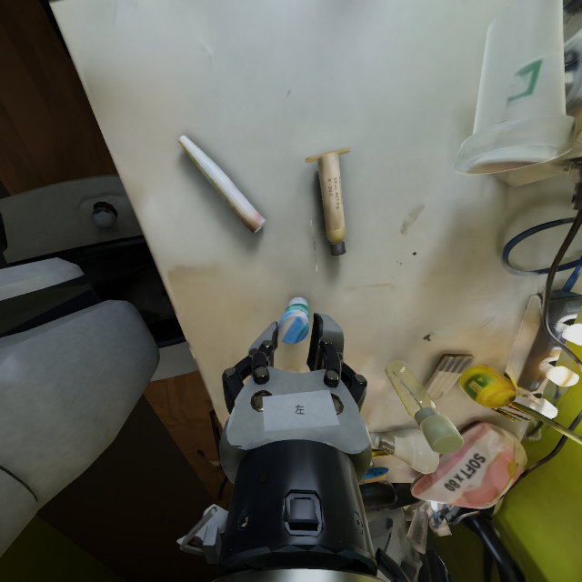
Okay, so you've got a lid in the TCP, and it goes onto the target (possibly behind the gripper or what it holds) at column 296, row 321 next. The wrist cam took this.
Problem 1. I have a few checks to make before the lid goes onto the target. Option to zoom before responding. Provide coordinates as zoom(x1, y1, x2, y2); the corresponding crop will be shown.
zoom(250, 260, 350, 360)
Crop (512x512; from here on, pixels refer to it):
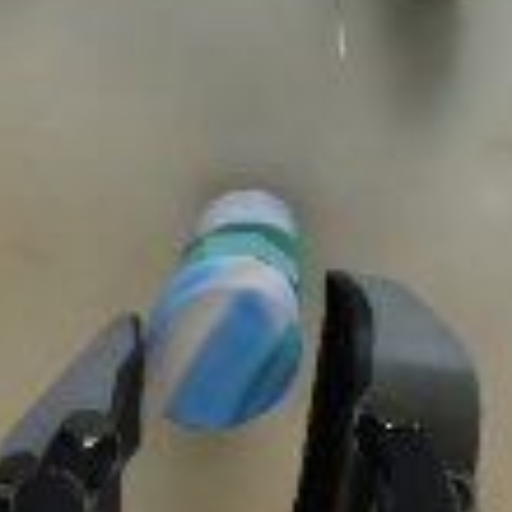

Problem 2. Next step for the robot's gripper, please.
Swing the lid's back end 2.9° further from the camera, pivoting on its leading end. Shift the lid 3.3 mm to the right and 0.5 mm further from the camera. Then push it straight on.
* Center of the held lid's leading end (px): (222,324)
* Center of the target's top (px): (237,313)
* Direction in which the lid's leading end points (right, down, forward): [-0.01, -0.33, 0.94]
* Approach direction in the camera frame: [0.00, -0.38, 0.92]
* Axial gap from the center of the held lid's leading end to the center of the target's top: 5.3 mm
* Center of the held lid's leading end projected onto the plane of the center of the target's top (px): (222,311)
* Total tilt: 3.1°
